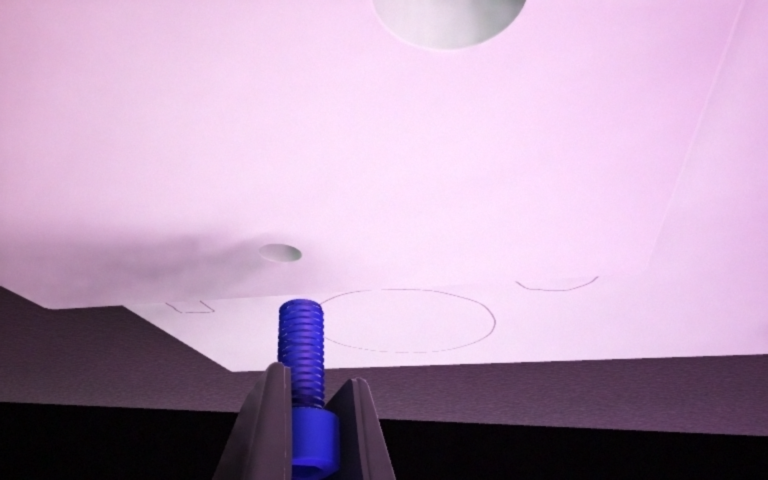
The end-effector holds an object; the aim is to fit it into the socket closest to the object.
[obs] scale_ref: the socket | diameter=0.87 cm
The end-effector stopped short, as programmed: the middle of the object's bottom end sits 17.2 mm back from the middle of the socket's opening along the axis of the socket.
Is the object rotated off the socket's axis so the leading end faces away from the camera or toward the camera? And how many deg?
9 deg away

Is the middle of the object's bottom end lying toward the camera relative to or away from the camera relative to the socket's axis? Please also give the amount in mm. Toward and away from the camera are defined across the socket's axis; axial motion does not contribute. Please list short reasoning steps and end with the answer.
Leading end at (301, 310), socket at (280, 253)
Gap along the axis ≈ 17.2 mm
Pushed straight in, it lands at (309, 225)
Its miss has a component of 31.4 px toward the camera
Scale that way ≈ 2.25 px/mm
Offset = 31.4 / 2.25 = 14.0 mm
Final answer: 14.0 mm toward

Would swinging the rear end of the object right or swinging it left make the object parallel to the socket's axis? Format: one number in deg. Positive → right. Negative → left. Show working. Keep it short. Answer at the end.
Leading end at (301, 310)
20 mm back along its center line: (299, 420)
If it were straight, that would be at (290, 425)
The difference has a component of 8.6 px right
At about 6.27 px/mm, that's 8.6 / 6.27 = 1.4 mm
Its rear end leans asin(1.4 / 20) = 4° that way, so its leading end points left
Final answer: -4

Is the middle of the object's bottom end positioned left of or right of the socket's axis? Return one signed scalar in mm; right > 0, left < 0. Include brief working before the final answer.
Leading end at (301, 310), socket at (280, 253)
Gap along the axis ≈ 17.2 mm
Pushed straight in, it lands at (309, 225)
Its miss has a component of 26.3 px right
Scale that way ≈ 5.04 px/mm
Offset = 26.3 / 5.04 = 5.2 mm
Final answer: 5.2

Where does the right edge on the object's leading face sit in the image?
(324, 310)

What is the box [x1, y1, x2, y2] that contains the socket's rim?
[259, 244, 301, 262]

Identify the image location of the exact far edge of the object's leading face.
(300, 320)

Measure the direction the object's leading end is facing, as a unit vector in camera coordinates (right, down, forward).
[-0.07, -0.81, 0.59]

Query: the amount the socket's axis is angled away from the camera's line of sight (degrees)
65
